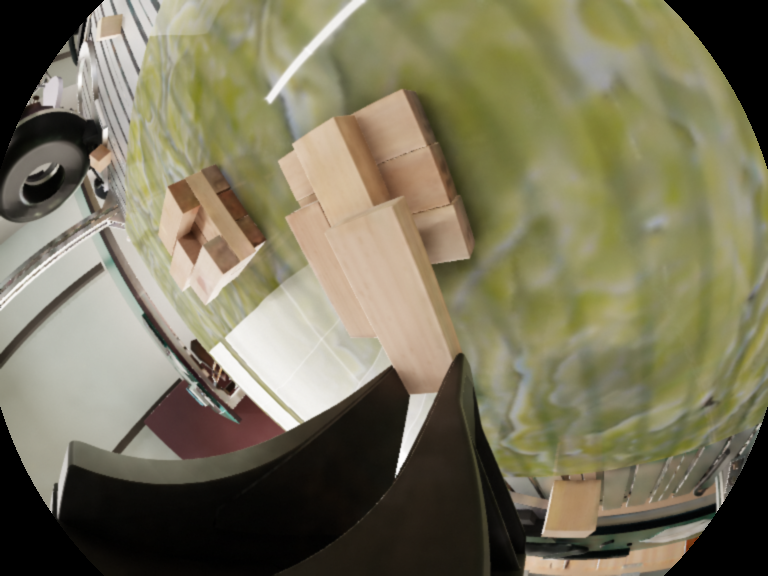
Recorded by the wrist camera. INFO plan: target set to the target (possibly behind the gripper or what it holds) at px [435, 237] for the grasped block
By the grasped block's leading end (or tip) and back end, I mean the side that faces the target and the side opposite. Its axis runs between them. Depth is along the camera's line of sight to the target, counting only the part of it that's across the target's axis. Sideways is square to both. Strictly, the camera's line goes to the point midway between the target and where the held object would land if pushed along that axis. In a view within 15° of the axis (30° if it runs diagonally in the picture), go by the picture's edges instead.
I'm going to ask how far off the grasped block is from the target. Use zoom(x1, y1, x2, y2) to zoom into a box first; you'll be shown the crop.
zoom(250, 160, 480, 390)
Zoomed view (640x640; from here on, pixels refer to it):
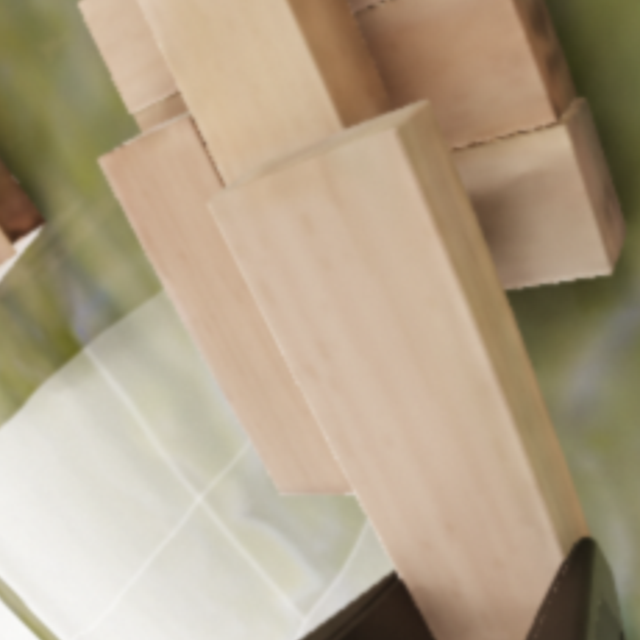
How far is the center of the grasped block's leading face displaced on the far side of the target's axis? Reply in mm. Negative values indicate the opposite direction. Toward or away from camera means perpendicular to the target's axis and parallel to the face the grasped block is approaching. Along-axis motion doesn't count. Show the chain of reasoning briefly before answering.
Leading end at (450, 387), target at (514, 216)
Gap along the axis ≈ 24.7 mm
Pushed straight on, it lands at (503, 297)
Its miss has a component of 74.7 px further from the camera
Scale that way ≈ 5.42 px/mm
Offset = 74.7 / 5.42 = 13.8 mm
So: 13.8
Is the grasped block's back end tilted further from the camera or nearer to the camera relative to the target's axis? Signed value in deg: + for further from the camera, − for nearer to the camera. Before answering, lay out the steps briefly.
Leading end at (450, 387)
10 mm back along its center line: (433, 429)
If it were straight, that would be at (422, 433)
The difference has a component of 8.2 px nearer to the camera
At about 5.49 px/mm, that's 8.2 / 5.49 = 1.5 mm
Its back end leans asin(1.5 / 10) = 9° that way, so its leading end points further from the camera
So: -9
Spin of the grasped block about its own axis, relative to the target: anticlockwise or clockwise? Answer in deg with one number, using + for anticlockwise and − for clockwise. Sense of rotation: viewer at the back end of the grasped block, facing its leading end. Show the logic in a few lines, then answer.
Across its leading end, its midline runs from (372, 403) to (534, 369)
Matched to the target, that would run from (371, 401) to (535, 371)
So it's rolled about 2° anticlockwise
So: 2
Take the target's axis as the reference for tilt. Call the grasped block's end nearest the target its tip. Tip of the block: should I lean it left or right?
Right.
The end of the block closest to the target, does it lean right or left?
It leans left.
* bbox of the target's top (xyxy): [414, 121, 615, 297]
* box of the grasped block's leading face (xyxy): [258, 97, 602, 586]
